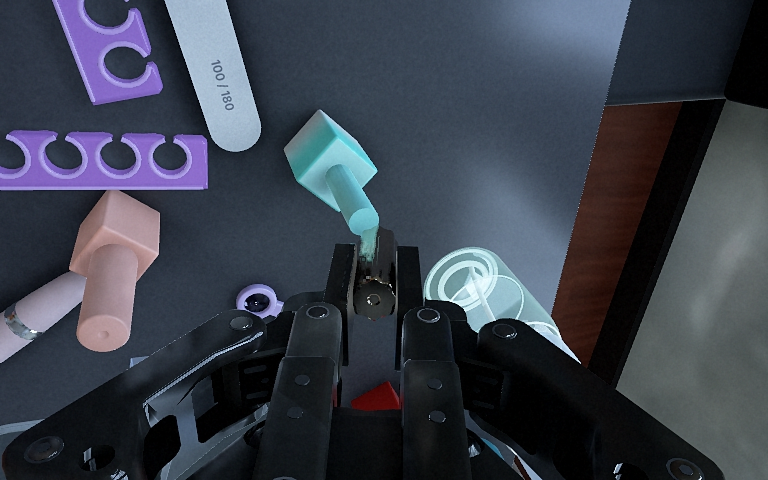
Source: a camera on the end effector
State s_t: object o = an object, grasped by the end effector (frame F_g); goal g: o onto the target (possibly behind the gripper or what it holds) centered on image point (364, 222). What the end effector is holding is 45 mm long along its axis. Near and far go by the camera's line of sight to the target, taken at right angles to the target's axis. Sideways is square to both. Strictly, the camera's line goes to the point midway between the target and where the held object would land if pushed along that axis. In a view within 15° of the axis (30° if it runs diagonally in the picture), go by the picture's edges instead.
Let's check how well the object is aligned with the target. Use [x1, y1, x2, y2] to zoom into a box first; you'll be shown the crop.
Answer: [320, 150, 470, 300]
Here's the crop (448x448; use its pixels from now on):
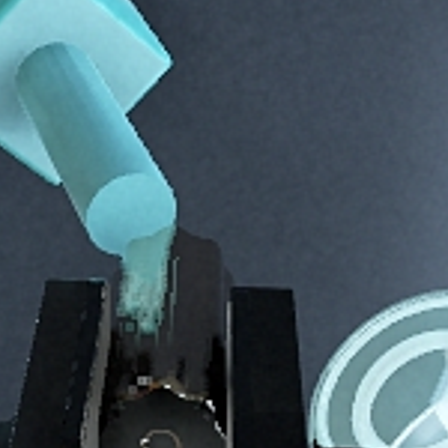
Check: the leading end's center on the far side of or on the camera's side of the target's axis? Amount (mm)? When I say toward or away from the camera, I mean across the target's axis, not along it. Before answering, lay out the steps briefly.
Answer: Leading end at (172, 283), target at (131, 215)
Gap along the axis ≈ 8.2 mm
Pushed straight on, it lands at (154, 250)
Its miss has a component of 41.7 px away from the camera
Scale that way ≈ 6.48 px/mm
Offset = 41.7 / 6.48 = 6.4 mm
So: far side, 6.4 mm
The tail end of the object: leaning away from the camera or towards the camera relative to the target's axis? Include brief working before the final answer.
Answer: Leading end at (172, 283)
30 mm back along its center line: (165, 385)
If it were straight, that would be at (251, 423)
The difference has a component of 63.1 px towards the camera
At about 6.97 px/mm, that's 63.1 / 6.97 = 9.1 mm
Its tail end leans asin(9.1 / 30) = 18° that way, so its leading end points away from the camera
So: towards
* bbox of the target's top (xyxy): [86, 173, 176, 255]
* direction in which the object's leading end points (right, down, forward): [0.02, -0.36, 0.93]
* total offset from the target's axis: 6.4 mm
